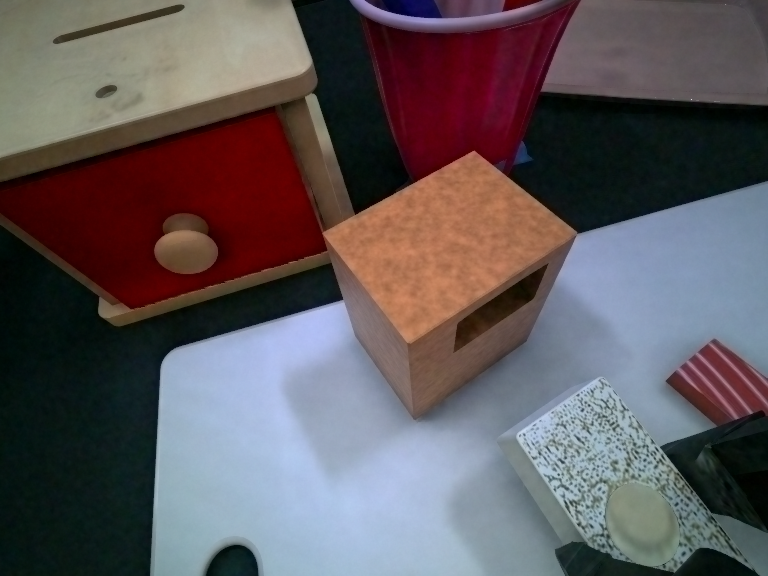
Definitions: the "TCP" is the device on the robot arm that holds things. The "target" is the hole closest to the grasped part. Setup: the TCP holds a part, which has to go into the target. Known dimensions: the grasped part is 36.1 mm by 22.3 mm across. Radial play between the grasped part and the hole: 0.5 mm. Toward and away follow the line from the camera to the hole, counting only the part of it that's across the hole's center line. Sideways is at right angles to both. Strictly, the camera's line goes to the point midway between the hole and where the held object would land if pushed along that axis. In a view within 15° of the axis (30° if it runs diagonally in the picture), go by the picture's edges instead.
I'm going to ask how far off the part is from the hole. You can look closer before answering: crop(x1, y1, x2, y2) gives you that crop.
crop(368, 176, 768, 576)
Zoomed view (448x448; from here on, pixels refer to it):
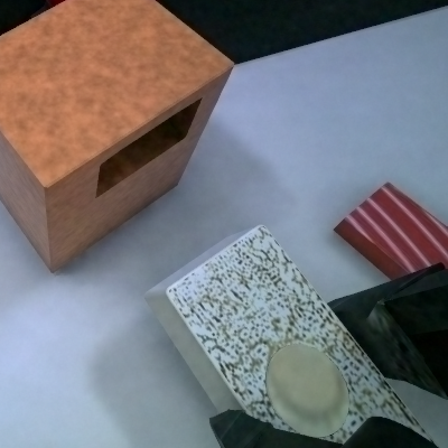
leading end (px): (199, 259)
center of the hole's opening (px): (147, 149)
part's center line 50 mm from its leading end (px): (321, 428)
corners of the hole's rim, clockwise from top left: (100, 163), (203, 95), (185, 137), (95, 198)
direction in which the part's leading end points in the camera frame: [-0.51, -0.80, 0.32]
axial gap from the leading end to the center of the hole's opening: 30.6 mm
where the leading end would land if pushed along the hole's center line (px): (131, 183)

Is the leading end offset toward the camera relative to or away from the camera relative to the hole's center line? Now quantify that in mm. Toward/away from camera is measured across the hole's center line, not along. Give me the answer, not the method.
away, 16.6 mm

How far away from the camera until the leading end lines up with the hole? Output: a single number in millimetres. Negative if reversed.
-16.6

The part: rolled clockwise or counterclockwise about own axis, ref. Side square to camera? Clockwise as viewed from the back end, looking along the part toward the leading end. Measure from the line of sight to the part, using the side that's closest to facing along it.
clockwise

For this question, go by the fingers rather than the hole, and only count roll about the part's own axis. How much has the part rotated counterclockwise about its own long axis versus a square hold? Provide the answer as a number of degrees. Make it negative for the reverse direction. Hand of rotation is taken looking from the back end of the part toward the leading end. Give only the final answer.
6

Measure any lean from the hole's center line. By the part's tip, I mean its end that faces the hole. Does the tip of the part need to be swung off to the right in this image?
No.

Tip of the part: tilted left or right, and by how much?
Right by 7°

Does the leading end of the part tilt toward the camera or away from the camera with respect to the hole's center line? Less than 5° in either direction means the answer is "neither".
toward

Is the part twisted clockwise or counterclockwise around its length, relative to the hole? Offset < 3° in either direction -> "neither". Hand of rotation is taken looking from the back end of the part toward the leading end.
neither
